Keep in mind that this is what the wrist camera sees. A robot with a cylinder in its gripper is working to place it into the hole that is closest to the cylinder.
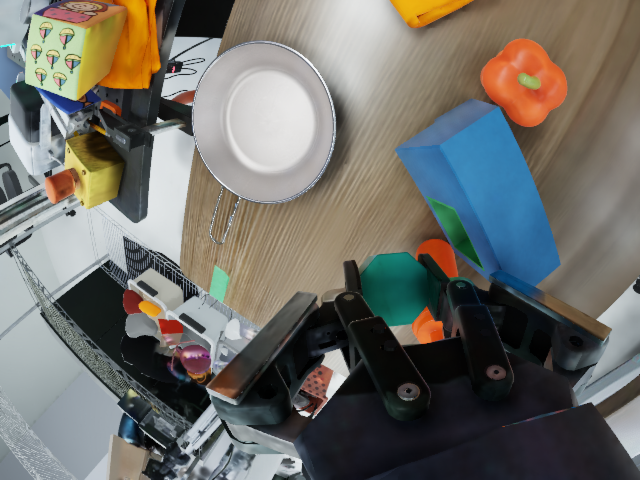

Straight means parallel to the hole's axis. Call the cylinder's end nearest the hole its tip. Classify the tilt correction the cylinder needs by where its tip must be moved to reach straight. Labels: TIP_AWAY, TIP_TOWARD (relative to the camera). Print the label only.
TIP_TOWARD

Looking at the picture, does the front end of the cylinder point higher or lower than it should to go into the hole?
higher

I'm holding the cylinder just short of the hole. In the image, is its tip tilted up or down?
Up
